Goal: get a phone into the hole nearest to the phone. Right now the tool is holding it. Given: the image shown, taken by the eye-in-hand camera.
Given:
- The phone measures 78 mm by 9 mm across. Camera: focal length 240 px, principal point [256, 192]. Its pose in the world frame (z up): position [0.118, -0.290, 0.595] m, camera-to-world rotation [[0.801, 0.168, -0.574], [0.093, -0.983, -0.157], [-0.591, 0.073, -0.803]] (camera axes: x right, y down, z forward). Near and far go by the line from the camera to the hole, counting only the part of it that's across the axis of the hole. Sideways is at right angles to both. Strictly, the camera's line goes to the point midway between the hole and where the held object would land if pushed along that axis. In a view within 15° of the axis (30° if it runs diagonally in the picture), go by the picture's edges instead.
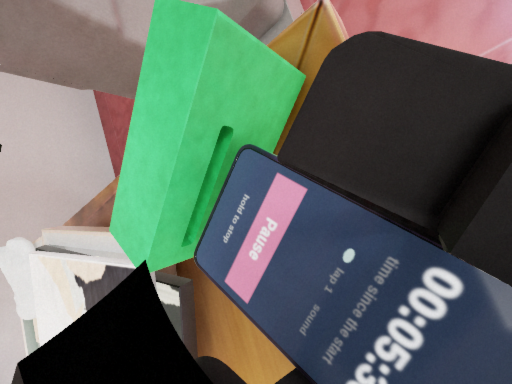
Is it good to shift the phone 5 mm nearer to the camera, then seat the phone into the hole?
No. Swing the phone's rear end 2.2° toward the bottom of the picture, pivoting on its leading end. Twist it 7.8° anticlockwise, as seen from its rear end. Then make that move, and guide it straight in.
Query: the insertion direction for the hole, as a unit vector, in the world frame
[-0.93, 0.36, 0.00]
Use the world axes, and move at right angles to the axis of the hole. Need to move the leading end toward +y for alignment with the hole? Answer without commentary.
Yes
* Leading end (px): [218, 203]
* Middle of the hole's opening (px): [205, 192]
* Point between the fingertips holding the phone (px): [359, 303]
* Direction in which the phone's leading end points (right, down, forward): [-0.73, -0.47, 0.50]
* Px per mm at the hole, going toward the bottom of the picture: 1.8
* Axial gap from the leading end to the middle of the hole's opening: 8 mm
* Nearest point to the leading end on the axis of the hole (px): [214, 199]
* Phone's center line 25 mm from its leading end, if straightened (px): [249, 228]
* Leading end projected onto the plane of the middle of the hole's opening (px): [210, 195]
